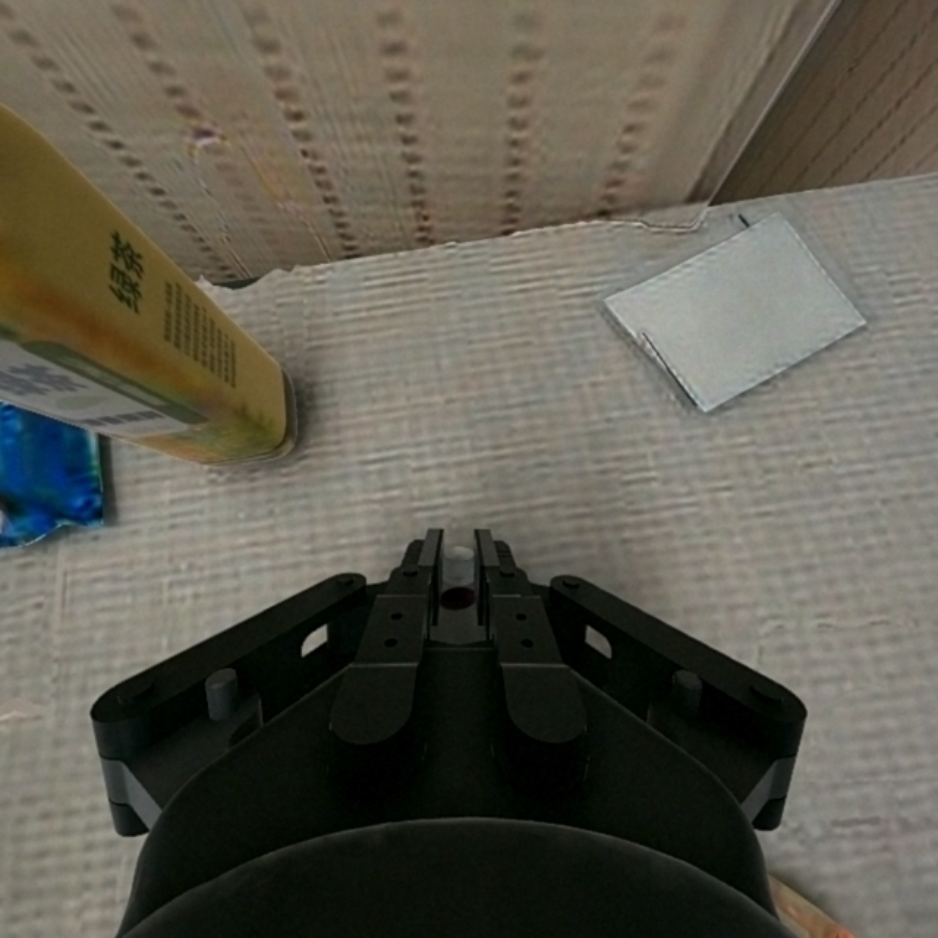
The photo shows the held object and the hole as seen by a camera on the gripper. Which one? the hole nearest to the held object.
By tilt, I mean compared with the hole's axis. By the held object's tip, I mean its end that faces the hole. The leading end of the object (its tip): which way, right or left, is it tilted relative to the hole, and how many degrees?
Left, 7.2°

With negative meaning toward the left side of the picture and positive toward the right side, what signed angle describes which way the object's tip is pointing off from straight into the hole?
-7.2°

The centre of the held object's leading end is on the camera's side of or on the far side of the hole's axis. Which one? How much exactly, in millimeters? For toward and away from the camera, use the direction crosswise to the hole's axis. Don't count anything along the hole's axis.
0 mm

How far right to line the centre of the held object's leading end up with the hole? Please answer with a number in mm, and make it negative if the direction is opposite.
-2
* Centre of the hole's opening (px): (457, 597)
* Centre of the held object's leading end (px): (458, 576)
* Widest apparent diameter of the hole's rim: 36 px
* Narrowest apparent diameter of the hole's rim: 21 px
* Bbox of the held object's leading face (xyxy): [441, 568, 475, 585]
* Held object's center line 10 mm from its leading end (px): (459, 554)
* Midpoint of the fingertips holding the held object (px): (458, 557)
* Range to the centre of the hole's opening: 16.7 cm
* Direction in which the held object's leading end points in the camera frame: [-0.03, 0.97, 0.25]
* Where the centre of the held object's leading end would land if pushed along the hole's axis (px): (461, 596)
